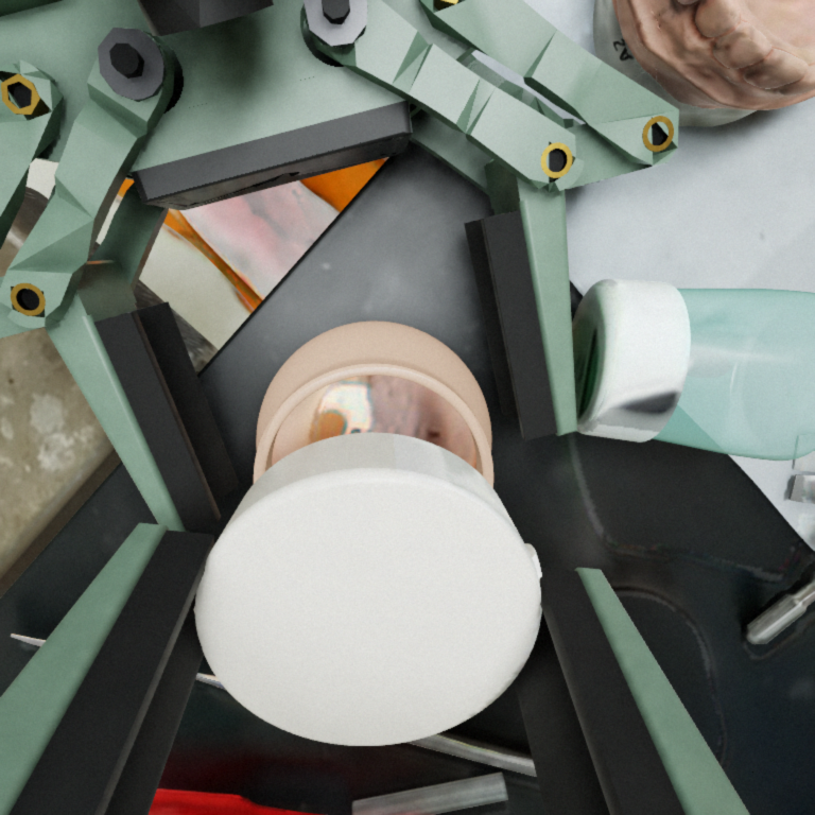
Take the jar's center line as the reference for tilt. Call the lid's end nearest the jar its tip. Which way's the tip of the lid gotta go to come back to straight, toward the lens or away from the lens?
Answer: Away
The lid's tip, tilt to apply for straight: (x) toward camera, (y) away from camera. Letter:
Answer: y
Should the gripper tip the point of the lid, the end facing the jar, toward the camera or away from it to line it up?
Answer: Away from it
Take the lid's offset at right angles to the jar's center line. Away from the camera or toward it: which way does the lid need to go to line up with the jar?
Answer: toward
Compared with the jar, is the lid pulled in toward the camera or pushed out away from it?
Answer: Pushed out
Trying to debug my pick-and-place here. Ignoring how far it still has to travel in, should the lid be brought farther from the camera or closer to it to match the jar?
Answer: Closer
